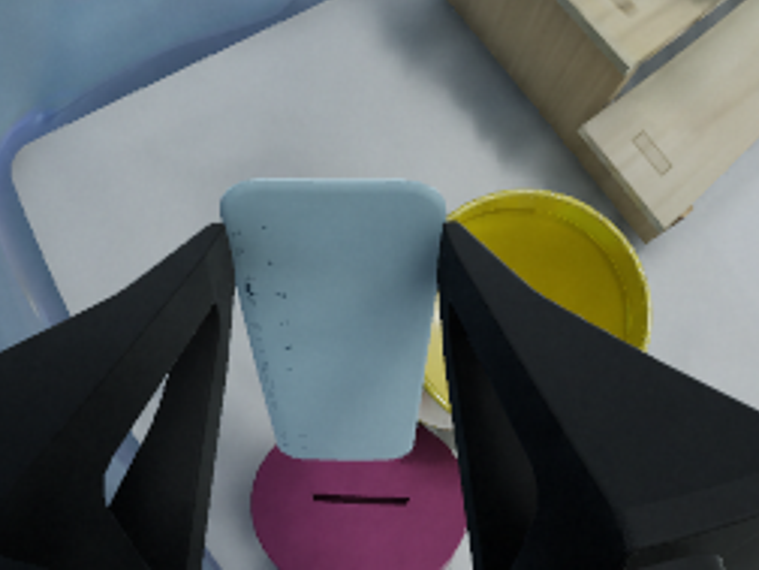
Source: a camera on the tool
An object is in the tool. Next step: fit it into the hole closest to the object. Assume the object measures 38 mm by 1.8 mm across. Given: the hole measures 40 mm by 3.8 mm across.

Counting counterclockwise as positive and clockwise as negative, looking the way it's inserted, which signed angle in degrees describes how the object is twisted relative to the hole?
3.6°
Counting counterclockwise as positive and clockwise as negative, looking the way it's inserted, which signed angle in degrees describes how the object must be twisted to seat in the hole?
-3.6°
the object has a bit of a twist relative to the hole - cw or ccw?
ccw
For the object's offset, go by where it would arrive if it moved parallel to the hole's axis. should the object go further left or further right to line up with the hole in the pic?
further right
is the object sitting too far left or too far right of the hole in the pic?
too far left
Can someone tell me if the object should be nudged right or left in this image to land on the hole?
It should be nudged right.
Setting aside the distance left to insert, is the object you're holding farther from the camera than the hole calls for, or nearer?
Nearer
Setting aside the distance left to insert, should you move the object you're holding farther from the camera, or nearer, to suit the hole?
Farther
